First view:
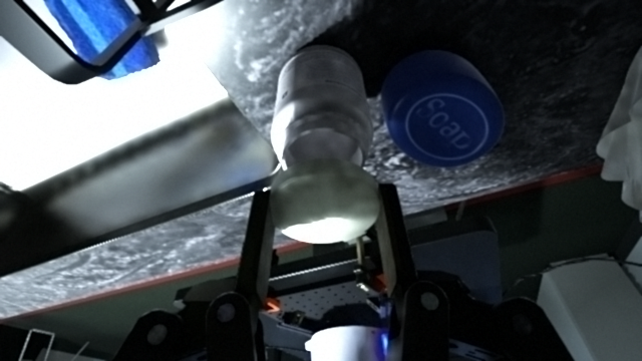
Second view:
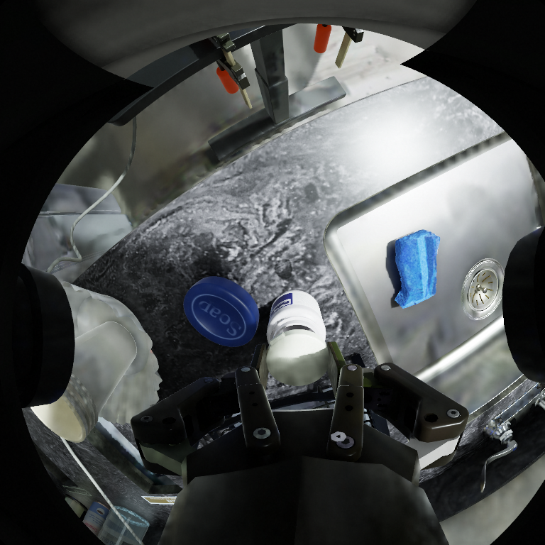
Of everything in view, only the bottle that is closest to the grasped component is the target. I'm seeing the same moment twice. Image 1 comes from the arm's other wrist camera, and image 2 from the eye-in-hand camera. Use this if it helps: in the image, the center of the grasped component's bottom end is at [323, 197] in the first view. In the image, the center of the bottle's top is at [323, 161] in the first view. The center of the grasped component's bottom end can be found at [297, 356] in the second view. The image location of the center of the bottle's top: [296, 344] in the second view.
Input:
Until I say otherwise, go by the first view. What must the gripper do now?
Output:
Swing the grasped component's rear end 2.2° away from the camera, pivoting on its leading end. Shift the grasped component 2 mm toward the camera. Then guide it straight on.
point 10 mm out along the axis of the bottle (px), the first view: [324, 178]
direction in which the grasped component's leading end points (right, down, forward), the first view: [-0.03, -0.72, 0.69]
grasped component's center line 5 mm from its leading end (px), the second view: [297, 360]
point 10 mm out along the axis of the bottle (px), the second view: [297, 351]
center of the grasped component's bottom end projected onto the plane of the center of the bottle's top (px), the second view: [296, 342]
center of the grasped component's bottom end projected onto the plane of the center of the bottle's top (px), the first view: [323, 164]

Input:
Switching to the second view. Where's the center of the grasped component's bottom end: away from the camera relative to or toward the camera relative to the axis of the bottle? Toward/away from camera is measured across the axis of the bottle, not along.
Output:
toward
